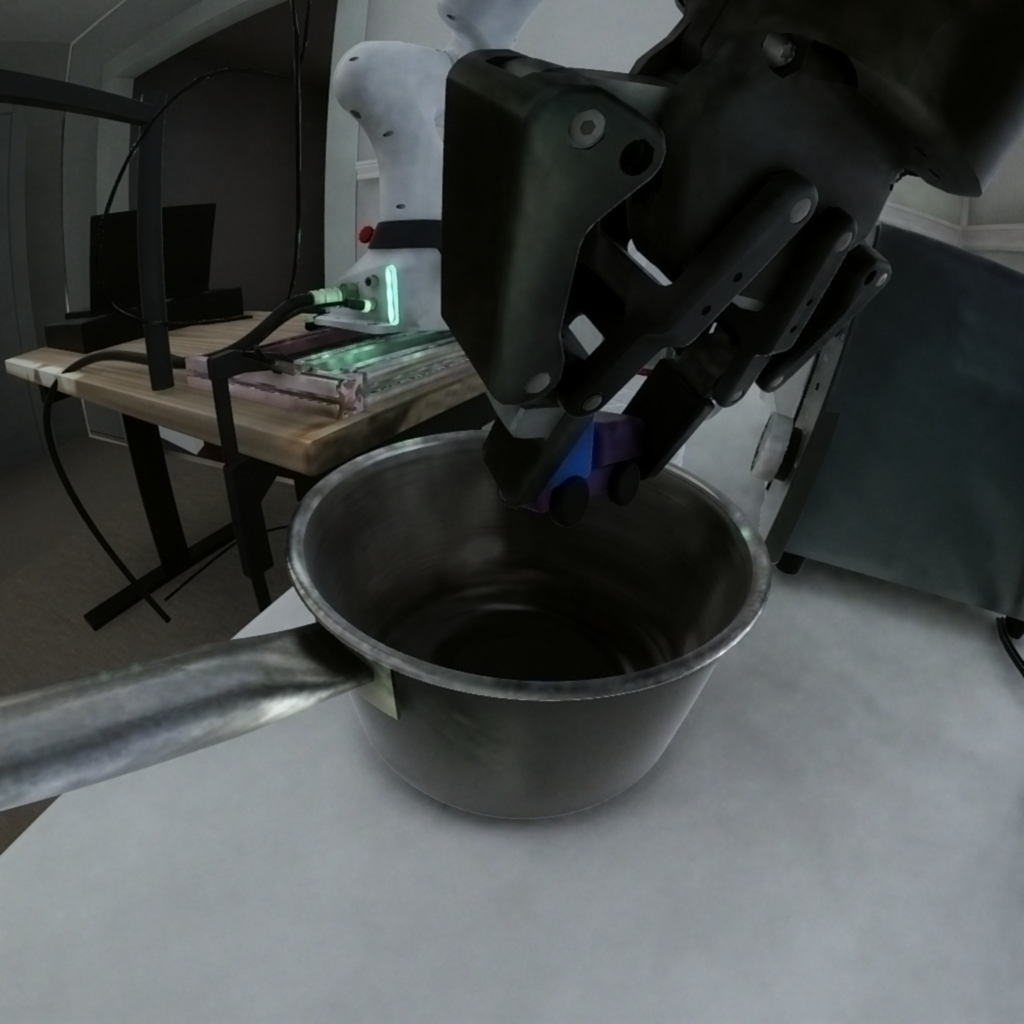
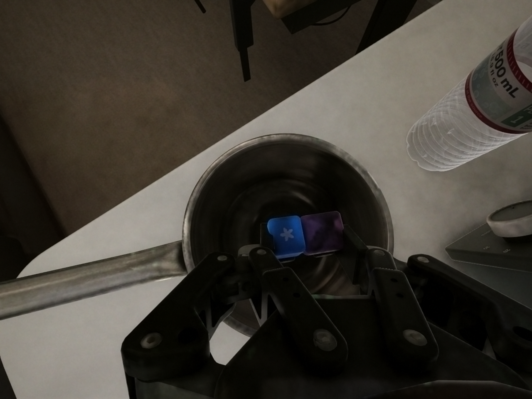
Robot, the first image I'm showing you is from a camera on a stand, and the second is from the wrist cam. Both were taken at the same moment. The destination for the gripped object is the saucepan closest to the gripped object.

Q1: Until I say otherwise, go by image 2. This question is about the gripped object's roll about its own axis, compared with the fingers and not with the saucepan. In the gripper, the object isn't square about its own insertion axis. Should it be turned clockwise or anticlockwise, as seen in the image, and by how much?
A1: clockwise, 9°
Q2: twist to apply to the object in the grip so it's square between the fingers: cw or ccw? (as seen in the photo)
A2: cw
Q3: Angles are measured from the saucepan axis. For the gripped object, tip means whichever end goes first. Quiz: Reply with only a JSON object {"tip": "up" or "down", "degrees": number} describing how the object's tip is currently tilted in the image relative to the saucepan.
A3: {"tip": "down", "degrees": 9}
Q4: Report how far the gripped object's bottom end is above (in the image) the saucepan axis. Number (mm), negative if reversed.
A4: -8
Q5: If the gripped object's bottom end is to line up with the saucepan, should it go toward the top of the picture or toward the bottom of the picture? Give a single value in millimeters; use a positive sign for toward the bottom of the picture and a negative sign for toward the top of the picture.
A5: -8
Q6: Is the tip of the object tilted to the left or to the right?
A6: The tip is tilted to the left.
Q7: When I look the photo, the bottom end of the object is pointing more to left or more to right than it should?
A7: left
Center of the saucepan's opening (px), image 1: [532, 510]
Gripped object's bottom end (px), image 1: [569, 506]
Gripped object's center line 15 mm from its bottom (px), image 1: [572, 460]
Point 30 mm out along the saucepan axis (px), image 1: [539, 422]
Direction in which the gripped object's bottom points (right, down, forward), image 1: [-0.02, 0.94, 0.33]
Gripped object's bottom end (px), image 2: [298, 241]
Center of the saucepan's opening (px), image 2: [287, 230]
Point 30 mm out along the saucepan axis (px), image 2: [290, 226]
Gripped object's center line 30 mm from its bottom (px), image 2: [307, 231]
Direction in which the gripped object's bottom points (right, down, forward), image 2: [-0.05, 0.35, 0.93]
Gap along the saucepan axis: 3 mm
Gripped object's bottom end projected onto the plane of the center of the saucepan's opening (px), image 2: [298, 241]
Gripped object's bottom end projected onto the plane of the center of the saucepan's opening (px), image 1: [568, 515]
